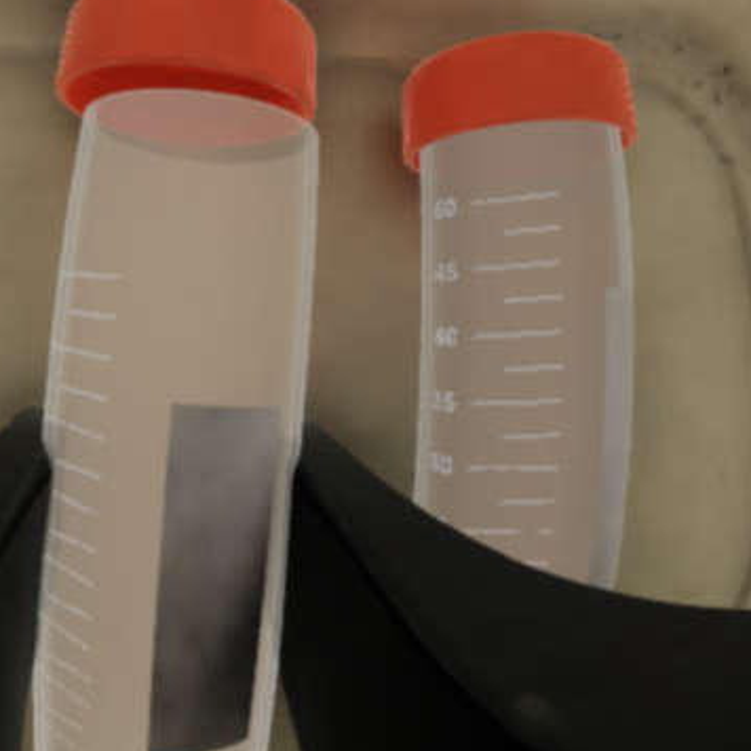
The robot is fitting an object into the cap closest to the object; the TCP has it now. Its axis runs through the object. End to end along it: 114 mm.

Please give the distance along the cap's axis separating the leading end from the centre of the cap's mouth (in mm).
3.9 mm
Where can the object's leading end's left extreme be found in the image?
[85, 119]
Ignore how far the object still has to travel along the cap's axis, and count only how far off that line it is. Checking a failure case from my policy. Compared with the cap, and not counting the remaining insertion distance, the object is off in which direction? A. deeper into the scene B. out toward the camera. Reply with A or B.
B
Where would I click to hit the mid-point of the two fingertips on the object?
[165, 475]
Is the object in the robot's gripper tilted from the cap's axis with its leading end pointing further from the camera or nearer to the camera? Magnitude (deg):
Further, 1°
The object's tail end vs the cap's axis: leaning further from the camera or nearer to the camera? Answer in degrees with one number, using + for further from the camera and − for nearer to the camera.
-1
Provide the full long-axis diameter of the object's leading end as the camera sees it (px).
235 px
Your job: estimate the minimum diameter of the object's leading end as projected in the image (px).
74 px
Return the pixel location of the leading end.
[200, 133]
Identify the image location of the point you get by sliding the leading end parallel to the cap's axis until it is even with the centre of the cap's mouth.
[203, 104]
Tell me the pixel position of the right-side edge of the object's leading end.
[316, 145]
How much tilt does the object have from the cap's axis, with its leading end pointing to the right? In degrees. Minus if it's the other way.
1
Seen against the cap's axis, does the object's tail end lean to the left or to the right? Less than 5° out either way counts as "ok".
ok
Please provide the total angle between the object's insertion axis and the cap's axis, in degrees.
2°
